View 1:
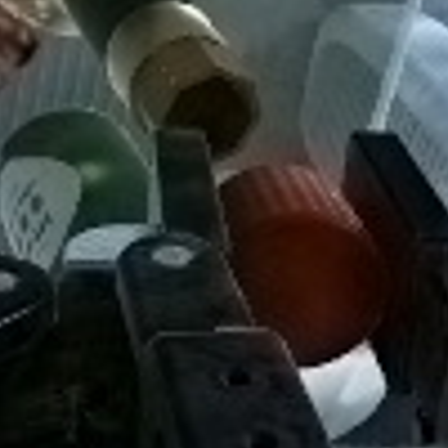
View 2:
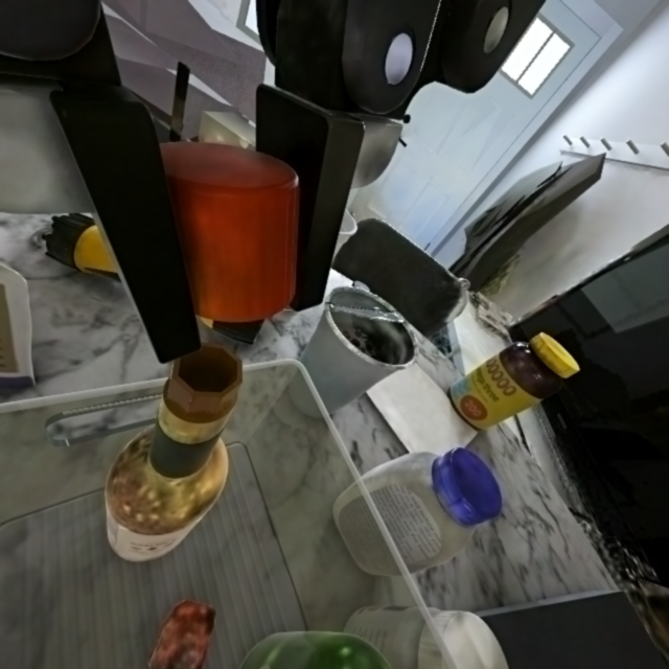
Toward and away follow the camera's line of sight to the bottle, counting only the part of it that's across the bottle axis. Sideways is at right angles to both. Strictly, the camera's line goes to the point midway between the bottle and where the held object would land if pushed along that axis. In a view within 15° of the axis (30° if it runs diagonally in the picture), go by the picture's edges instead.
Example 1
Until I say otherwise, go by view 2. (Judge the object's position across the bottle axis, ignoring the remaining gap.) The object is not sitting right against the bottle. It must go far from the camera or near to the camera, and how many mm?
Far from the camera, by 2 mm.
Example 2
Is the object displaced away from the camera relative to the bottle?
No
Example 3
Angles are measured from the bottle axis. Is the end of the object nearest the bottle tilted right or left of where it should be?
right
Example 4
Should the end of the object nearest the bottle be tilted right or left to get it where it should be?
left
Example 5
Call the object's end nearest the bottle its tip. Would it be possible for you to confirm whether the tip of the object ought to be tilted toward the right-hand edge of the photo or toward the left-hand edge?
It ought to be tilted toward the left-hand edge.
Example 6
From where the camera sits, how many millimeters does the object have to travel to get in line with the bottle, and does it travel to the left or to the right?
1 mm, to the right
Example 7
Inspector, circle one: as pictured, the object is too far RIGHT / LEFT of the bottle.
Left
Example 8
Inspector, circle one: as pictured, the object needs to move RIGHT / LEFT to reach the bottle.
Right
